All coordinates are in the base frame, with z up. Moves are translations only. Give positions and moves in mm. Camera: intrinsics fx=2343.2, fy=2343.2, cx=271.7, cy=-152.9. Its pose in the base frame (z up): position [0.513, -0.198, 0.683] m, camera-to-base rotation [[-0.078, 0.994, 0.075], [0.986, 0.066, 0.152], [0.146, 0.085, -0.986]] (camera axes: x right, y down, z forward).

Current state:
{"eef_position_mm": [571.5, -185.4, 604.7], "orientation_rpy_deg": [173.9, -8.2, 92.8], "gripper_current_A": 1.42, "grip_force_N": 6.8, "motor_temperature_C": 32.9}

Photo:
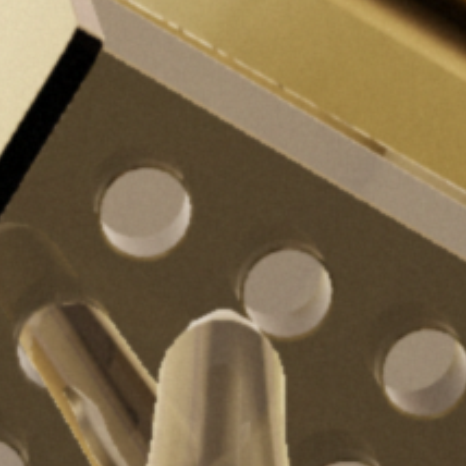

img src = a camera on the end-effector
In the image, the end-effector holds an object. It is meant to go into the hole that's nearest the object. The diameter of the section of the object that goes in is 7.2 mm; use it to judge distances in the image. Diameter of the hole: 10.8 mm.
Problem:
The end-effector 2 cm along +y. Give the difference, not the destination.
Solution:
[0.0, 20.0, 0.0]
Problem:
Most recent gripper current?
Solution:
1.42 A
